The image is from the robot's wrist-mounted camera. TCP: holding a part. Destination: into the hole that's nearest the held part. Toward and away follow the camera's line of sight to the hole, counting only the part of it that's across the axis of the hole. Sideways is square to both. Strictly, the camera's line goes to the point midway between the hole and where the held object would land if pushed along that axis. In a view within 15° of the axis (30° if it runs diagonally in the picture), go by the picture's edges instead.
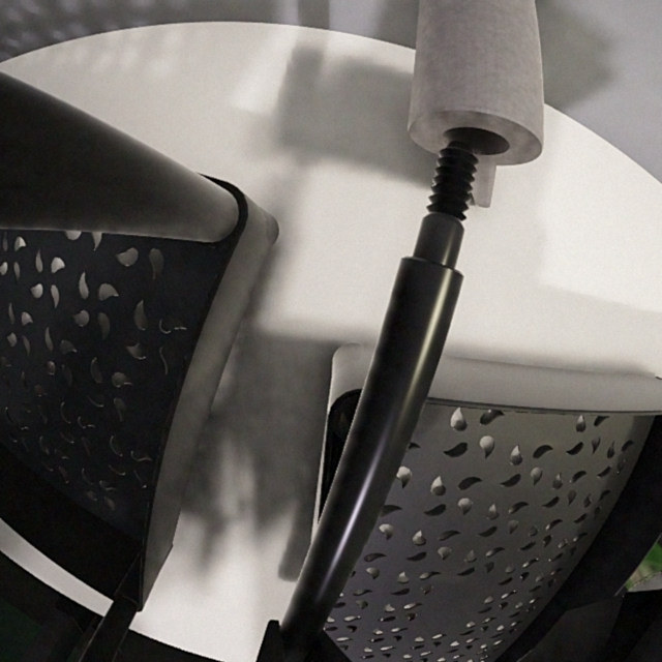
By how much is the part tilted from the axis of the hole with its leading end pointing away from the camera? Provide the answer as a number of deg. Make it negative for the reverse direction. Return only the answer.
5

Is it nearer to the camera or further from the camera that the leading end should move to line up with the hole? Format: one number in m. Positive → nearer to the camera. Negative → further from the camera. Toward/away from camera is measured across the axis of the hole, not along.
-0.0025

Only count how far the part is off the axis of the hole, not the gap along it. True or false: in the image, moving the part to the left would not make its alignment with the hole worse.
False

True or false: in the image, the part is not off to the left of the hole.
False

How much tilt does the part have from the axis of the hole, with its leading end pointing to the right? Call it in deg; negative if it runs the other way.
5

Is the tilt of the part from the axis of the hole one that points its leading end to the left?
no

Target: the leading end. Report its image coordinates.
(460, 147)

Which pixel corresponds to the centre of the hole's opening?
(475, 142)

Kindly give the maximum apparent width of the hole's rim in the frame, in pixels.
69 px

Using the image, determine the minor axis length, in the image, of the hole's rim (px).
26 px

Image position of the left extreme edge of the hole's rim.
(441, 137)

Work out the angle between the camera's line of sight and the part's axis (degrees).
64°

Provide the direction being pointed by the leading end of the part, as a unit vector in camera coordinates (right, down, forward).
[0.26, -0.95, -0.16]

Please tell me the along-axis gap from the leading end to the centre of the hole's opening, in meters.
0.0027 m

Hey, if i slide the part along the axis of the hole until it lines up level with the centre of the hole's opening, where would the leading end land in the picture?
(461, 135)

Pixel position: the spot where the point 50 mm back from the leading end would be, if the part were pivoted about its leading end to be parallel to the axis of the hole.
(421, 390)
